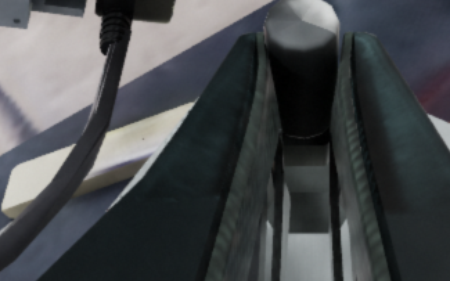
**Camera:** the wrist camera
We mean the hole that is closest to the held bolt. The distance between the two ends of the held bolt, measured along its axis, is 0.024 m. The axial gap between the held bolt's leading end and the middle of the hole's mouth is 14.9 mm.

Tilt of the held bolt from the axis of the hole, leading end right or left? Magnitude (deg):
left, 1°
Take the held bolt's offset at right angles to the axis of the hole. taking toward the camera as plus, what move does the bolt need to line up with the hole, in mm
-1.5 mm
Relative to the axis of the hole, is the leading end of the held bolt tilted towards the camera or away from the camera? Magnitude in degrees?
away, 1°
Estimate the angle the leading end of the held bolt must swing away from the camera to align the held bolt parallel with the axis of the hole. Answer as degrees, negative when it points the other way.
-1
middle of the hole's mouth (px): [305, 186]
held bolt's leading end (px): [303, 137]
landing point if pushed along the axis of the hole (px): [304, 195]
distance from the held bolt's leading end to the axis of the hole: 1.5 mm
